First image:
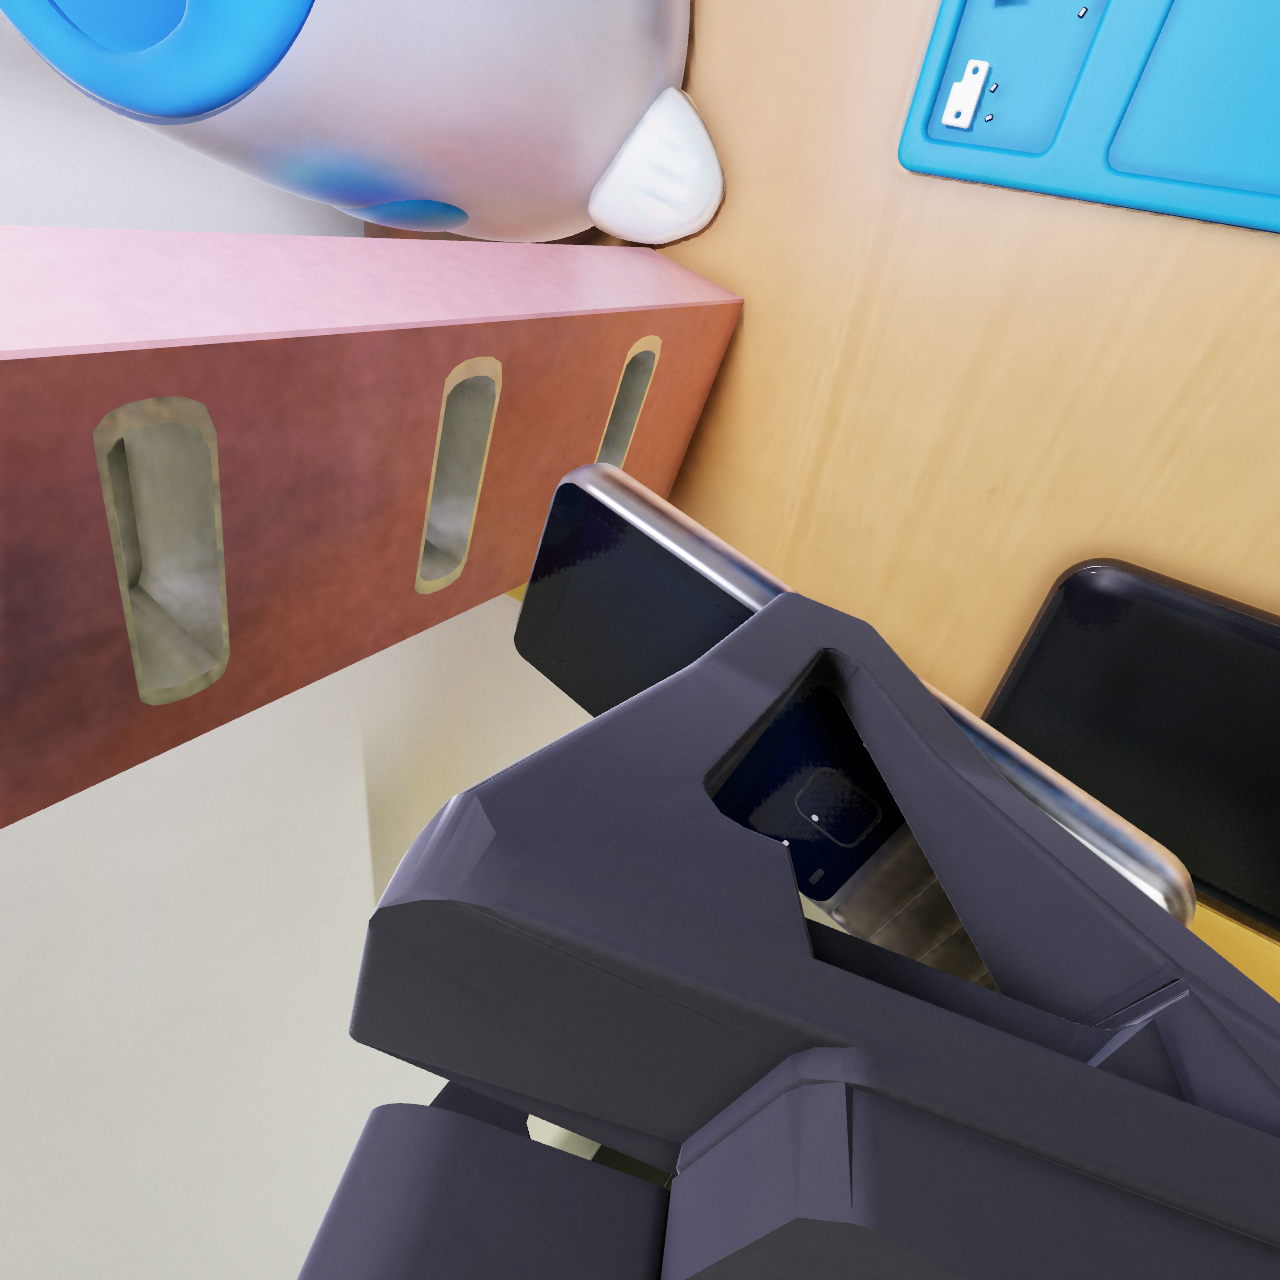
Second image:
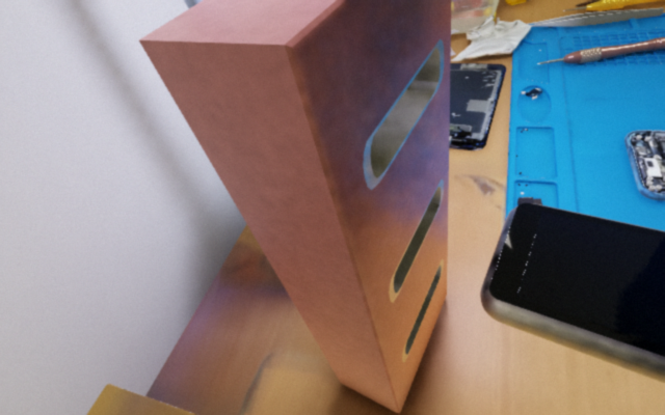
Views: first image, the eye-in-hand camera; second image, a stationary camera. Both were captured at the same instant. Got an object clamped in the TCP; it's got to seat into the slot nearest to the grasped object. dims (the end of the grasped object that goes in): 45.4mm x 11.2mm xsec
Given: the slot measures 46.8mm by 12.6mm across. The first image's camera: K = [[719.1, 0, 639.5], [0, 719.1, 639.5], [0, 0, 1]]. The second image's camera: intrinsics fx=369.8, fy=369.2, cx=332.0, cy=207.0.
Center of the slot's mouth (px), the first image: (456, 487)
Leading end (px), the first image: (544, 553)
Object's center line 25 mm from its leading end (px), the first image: (645, 630)
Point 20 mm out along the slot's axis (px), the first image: (528, 540)
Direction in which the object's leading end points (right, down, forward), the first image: [-0.76, -0.59, 0.29]
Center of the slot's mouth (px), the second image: (419, 236)
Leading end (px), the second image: (494, 252)
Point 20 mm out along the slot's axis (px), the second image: (476, 252)
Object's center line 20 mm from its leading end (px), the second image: (563, 271)
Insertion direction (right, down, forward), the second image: [-0.85, -0.23, 0.47]
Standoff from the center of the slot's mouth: 25.3 mm
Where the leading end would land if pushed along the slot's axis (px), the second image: (420, 231)
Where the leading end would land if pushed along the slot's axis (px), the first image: (451, 484)
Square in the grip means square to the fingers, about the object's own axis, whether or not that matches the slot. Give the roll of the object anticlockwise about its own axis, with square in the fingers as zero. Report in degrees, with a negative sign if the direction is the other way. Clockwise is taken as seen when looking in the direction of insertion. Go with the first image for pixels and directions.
0
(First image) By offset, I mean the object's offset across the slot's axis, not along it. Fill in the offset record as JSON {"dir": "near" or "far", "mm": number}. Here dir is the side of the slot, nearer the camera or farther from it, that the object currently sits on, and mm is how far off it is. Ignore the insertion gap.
{"dir": "near", "mm": 1.9}
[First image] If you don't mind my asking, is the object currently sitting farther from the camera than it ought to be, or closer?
closer
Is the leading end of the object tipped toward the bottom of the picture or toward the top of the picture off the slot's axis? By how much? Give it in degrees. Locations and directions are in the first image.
1 degree up
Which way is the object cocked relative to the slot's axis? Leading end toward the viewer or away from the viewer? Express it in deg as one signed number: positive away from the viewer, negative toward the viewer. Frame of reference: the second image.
1
